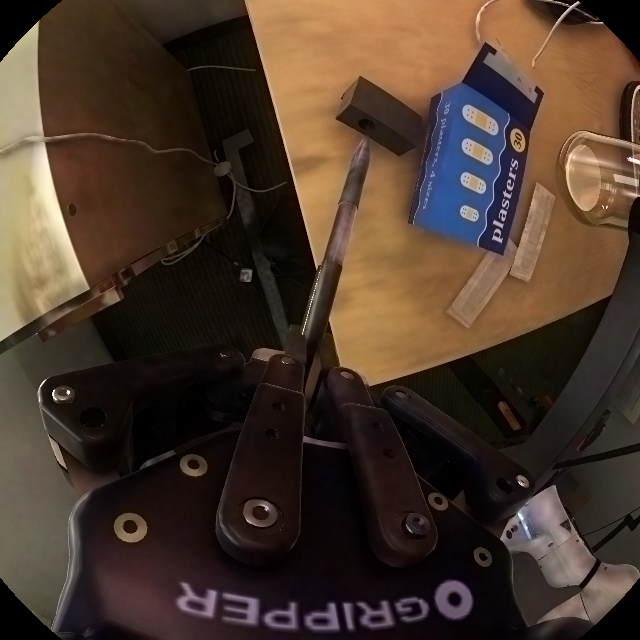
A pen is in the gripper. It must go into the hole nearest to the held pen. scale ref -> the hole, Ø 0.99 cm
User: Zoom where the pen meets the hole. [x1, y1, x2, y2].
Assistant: [330, 90, 430, 190]
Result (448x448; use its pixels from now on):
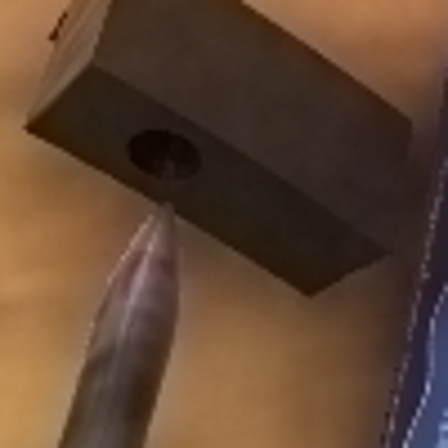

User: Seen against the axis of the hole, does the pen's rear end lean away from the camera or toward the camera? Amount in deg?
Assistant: Toward, 3.1°

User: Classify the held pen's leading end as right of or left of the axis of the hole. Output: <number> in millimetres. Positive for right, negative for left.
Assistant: 2.2

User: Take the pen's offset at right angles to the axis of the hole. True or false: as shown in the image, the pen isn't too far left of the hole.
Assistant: True

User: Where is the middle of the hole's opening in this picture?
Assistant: (164, 155)

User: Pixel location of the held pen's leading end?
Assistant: (168, 205)

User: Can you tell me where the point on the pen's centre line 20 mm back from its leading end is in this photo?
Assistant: (137, 316)

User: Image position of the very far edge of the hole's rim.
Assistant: (158, 178)

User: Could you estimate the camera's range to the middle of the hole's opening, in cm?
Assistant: 17.8 cm

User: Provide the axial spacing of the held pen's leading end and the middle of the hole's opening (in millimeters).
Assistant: 8.7 mm

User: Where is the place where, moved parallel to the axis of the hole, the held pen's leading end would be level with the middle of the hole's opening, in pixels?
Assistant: (180, 160)
